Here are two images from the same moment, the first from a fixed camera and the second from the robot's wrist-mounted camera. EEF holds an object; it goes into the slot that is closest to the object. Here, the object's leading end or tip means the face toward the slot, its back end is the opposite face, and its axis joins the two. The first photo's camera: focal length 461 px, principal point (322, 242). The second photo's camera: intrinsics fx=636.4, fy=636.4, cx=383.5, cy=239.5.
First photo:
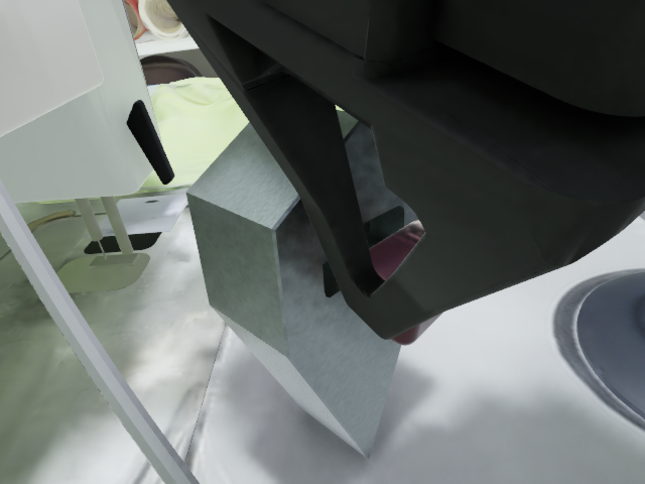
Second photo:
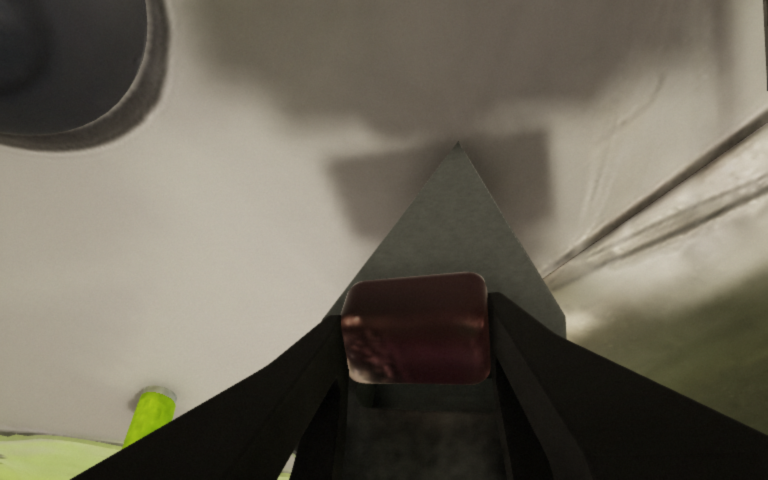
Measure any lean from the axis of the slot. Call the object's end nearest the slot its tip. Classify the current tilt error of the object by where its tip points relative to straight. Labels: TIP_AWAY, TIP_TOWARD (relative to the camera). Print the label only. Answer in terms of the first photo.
TIP_TOWARD

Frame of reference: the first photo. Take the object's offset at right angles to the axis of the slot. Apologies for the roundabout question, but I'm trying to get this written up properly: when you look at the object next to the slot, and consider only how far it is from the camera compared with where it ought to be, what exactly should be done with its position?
Move it closer to the camera

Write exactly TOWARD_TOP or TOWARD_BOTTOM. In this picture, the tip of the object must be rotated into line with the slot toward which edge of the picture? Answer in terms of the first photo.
TOWARD_BOTTOM

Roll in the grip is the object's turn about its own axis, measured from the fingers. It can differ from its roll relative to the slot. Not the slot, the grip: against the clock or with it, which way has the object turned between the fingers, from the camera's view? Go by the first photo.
with

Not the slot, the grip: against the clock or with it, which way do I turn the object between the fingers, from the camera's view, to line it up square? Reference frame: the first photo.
against

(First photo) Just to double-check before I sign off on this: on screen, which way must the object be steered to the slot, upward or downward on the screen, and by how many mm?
Upward, 0.7 mm

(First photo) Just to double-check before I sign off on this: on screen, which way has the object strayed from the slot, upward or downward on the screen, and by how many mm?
Downward, 0.7 mm

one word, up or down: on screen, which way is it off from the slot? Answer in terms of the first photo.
down
